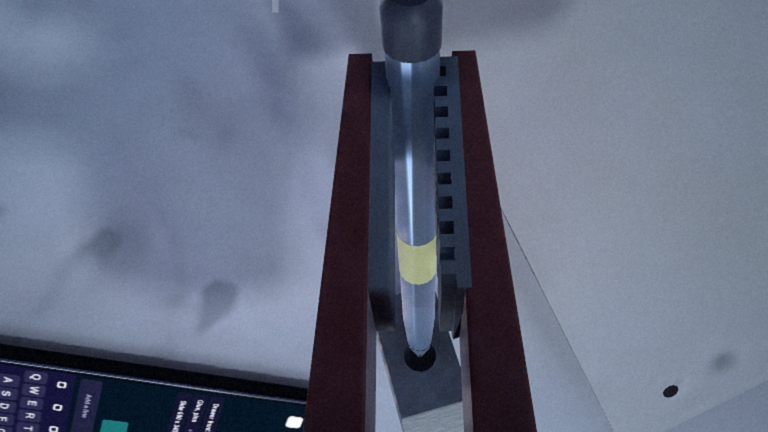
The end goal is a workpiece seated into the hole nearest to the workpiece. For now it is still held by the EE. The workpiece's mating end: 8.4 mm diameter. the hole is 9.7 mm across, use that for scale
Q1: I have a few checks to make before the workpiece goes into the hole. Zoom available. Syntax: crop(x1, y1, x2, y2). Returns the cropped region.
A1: crop(380, 320, 480, 420)
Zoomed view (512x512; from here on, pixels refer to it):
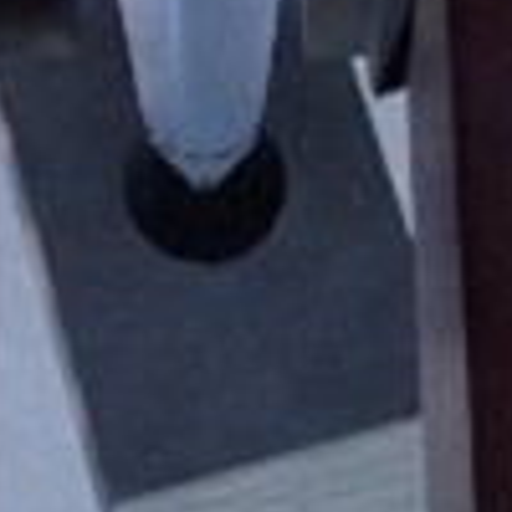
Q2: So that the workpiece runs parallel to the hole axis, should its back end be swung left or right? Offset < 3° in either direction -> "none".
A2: none
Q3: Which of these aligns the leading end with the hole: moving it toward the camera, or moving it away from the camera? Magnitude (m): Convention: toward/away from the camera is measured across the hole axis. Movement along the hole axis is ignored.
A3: Away, 0.0001 m
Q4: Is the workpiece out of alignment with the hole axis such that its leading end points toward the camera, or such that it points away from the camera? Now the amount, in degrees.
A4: Toward, 6°
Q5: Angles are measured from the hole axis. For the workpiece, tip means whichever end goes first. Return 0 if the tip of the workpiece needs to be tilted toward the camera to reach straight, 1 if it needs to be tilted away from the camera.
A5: 1
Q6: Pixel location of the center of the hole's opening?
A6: (204, 182)
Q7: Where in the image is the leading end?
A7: (204, 171)
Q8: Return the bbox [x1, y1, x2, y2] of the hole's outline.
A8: [121, 102, 287, 264]
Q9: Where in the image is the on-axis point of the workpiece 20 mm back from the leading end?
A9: (200, 25)
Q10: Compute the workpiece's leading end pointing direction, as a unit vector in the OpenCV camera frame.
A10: [0.05, 0.56, 0.82]
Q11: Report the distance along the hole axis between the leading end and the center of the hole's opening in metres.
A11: 0.0025 m
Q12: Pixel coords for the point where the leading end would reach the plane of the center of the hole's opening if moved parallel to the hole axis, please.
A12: (205, 184)
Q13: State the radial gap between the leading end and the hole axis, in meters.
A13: 0.0001 m
